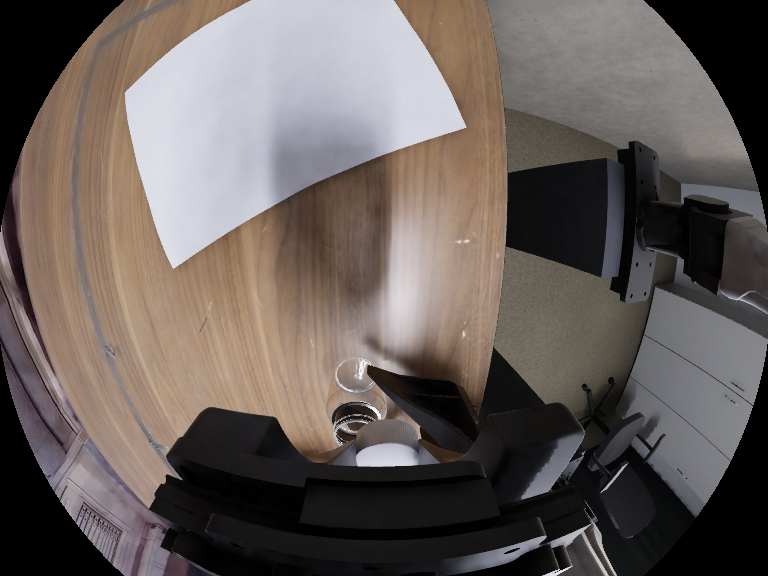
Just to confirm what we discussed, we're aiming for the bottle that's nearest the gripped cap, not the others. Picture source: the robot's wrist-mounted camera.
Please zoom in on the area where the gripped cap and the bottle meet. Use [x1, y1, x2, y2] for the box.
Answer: [310, 330, 490, 510]
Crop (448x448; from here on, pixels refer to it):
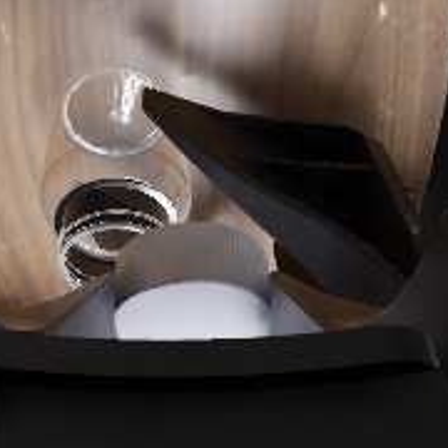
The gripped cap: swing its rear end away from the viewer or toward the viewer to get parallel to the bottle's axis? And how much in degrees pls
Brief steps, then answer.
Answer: Leading end at (195, 268)
10 mm back along its center line: (196, 300)
If it were straight, that would be at (200, 298)
The difference has a component of 2.0 px away from the viewer
At about 2.52 px/mm, that's 2.0 / 2.52 = 0.8 mm
Its rear end leans asin(0.8 / 10) = 5° that way, so its leading end points toward the viewer
Final answer: 5 degrees toward
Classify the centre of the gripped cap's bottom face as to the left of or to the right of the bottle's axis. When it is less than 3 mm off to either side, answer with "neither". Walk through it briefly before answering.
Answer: Leading end at (195, 268), bottle at (117, 266)
Gap along the axis ≈ 15.8 mm
Pushed straight on, it lands at (189, 225)
Its miss has a component of 75.1 px to the right
Scale that way ≈ 3.73 px/mm
Offset = 75.1 / 3.73 = 20.1 mm
Final answer: right
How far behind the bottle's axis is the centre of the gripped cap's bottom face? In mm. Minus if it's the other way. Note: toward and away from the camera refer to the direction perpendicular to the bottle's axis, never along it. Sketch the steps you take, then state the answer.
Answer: Leading end at (195, 268), bottle at (117, 266)
Gap along the axis ≈ 15.8 mm
Pushed straight on, it lands at (189, 225)
Its miss has a component of 36.2 px toward the viewer
Scale that way ≈ 2.45 px/mm
Offset = 36.2 / 2.45 = 14.8 mm
Final answer: -14.8
